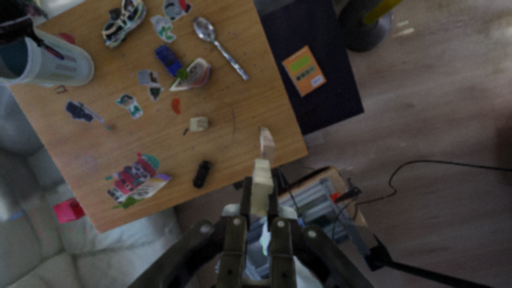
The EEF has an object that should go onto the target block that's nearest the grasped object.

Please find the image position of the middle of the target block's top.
(268, 155)
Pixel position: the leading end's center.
(260, 169)
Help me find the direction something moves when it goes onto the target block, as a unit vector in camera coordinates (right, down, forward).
[0.03, -0.19, 0.98]
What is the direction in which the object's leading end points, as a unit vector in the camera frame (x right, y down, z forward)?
[0.02, -0.17, 0.99]
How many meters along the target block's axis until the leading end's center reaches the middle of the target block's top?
Unclear when looking along the axis: about 0.0130 to 0.0370 m. A look from the side would settle it.
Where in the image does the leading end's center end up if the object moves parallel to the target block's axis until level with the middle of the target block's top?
(260, 163)
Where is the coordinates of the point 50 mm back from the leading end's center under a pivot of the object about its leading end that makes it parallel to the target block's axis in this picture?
(259, 188)
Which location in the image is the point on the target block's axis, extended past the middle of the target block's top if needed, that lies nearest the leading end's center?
(268, 160)
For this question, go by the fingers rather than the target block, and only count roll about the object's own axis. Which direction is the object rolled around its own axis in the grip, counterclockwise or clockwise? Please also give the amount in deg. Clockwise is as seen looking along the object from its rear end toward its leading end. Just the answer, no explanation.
Clockwise, 7 degrees
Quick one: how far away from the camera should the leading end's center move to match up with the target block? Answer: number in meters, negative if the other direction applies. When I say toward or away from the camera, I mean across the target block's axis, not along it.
-0.0098
